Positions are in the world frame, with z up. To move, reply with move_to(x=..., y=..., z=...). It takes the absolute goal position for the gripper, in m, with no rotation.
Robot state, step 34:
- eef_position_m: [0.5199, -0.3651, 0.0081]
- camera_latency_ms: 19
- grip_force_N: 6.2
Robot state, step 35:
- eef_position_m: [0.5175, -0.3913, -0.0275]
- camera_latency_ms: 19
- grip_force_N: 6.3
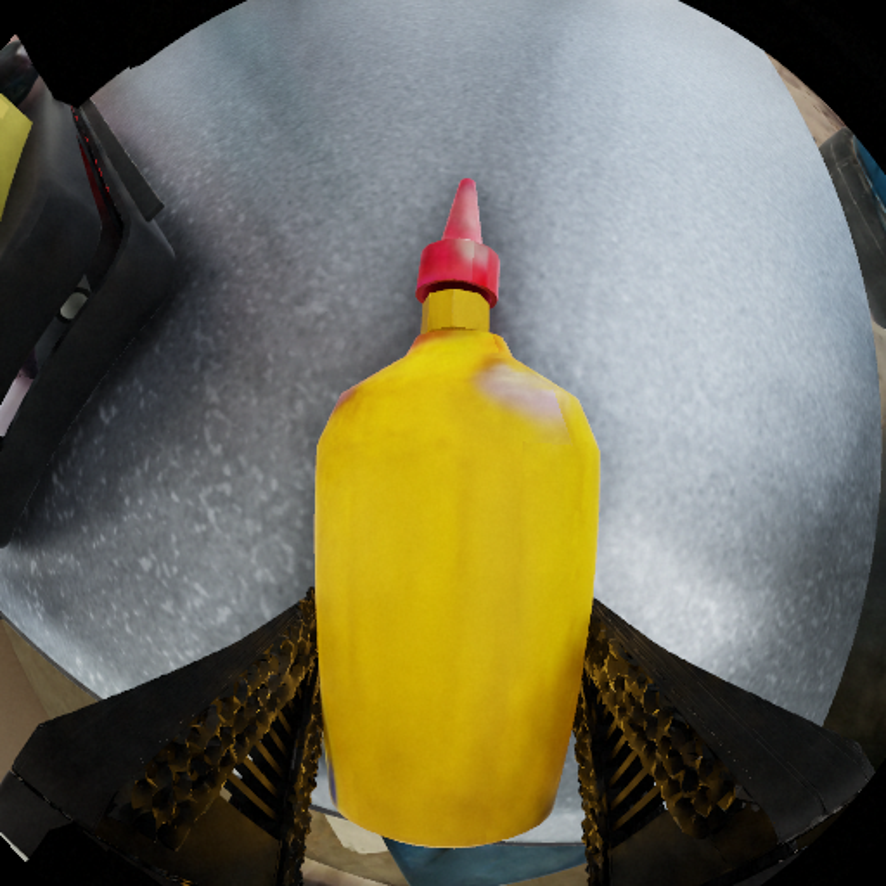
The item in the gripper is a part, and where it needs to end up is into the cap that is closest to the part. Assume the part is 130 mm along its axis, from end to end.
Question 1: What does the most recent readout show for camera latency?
19 ms
